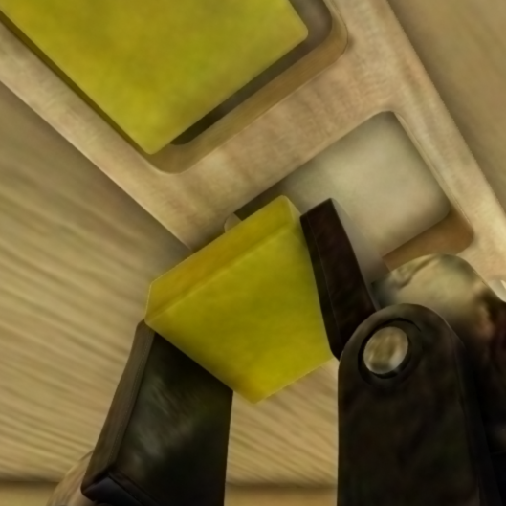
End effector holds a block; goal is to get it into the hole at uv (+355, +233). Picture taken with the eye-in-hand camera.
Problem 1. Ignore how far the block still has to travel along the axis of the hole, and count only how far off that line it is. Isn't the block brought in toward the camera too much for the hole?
No
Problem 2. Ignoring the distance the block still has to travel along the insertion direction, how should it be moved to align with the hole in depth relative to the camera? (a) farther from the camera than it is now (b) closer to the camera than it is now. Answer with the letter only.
b
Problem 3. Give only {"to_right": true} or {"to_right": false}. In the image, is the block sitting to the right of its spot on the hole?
{"to_right": false}
